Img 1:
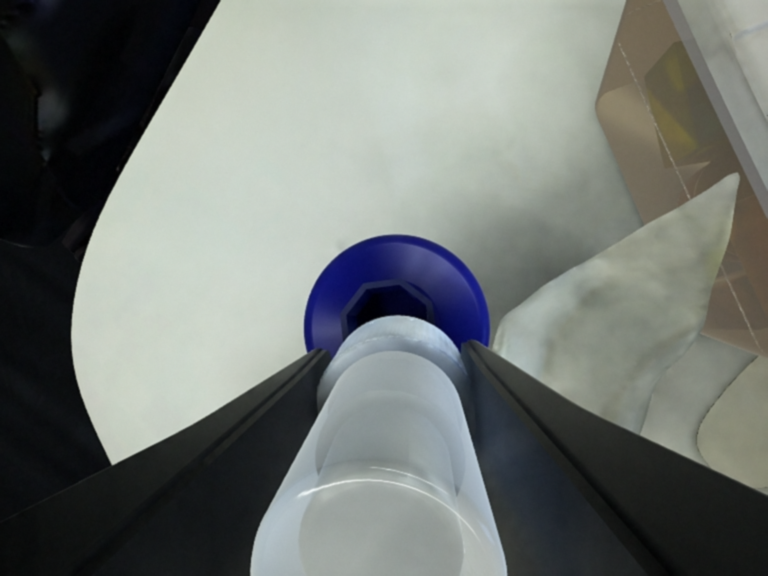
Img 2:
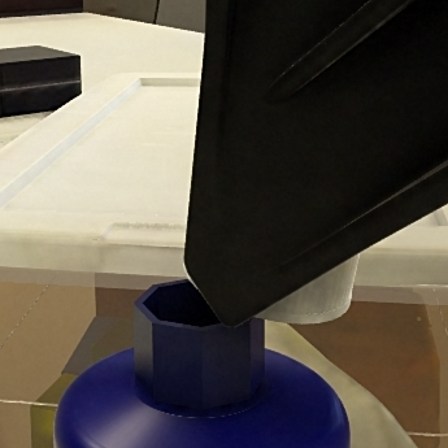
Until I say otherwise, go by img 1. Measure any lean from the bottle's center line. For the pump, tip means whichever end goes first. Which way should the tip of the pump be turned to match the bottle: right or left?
Right
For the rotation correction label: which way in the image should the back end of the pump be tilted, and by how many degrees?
Left, 1.6°
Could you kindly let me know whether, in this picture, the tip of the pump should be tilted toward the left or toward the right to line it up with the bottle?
The tip should be tilted toward the right.
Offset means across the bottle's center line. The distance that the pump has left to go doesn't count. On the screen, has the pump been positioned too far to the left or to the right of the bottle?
It has been positioned too far to the right.
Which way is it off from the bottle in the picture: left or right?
Right
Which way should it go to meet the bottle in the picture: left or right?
Left
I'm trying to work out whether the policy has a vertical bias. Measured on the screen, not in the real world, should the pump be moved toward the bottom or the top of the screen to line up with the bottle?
Top
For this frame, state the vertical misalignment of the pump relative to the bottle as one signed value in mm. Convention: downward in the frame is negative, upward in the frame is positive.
-11.2 mm
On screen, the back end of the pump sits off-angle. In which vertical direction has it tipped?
Down
